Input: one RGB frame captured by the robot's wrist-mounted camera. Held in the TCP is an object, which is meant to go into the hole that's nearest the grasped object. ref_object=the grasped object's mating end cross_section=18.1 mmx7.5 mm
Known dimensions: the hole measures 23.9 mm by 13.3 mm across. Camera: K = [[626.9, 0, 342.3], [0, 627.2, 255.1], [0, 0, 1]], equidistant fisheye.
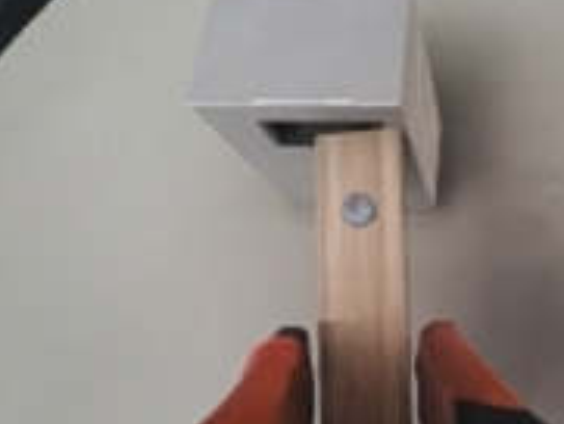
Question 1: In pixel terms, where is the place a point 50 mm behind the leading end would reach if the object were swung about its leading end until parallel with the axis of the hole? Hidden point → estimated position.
(332, 366)
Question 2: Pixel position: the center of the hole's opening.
(325, 134)
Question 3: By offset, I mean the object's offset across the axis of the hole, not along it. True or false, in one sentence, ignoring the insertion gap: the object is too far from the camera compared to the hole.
False, it is not too far from the camera.
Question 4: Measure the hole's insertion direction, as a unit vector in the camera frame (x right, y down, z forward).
[0.12, -0.98, 0.19]
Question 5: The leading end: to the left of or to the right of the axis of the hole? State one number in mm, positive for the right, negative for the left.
7.5
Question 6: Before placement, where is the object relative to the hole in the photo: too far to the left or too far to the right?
It's too far to the right.
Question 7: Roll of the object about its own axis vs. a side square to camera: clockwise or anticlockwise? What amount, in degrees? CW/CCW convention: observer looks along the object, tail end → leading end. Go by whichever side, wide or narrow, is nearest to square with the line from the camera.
Anticlockwise, 8.8 degrees
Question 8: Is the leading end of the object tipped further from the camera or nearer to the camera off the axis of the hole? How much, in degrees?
Further, 2.0 degrees
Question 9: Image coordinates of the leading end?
(359, 137)
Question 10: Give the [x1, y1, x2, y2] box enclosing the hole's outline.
[267, 122, 382, 147]
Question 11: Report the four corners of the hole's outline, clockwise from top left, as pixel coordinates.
(267, 122), (372, 124), (382, 147), (285, 144)
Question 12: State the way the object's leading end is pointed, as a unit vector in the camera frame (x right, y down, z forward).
[-0.02, -0.98, 0.21]
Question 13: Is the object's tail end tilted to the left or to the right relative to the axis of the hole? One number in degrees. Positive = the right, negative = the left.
7.9
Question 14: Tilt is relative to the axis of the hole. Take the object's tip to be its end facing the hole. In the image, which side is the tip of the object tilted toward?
Left
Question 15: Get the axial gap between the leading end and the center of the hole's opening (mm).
1.3 mm
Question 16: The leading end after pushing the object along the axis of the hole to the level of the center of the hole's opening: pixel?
(360, 131)
